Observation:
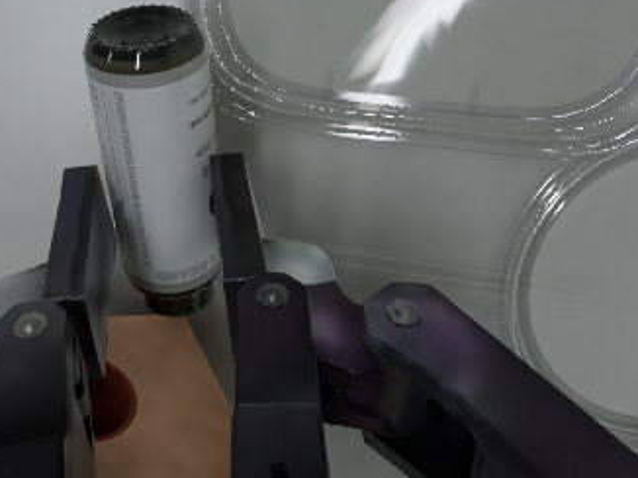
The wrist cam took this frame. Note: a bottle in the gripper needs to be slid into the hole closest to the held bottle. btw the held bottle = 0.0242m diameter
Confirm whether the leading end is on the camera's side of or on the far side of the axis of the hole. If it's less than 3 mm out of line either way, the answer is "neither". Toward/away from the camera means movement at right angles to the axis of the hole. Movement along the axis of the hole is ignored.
Far side

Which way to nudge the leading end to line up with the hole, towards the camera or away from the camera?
Towards

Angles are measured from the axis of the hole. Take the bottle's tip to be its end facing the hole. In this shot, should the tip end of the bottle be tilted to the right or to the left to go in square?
It should be tilted to the left.

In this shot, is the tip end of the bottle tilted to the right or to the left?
It's tilted to the right.

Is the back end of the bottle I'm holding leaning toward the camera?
Yes.
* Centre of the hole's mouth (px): (84, 395)
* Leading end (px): (178, 287)
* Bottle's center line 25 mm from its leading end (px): (167, 207)
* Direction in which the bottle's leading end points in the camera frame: [0.06, 0.85, 0.53]
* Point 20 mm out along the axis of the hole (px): (105, 336)
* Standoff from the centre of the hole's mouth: 38 mm
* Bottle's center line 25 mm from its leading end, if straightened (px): (212, 203)
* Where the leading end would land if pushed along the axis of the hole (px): (133, 400)
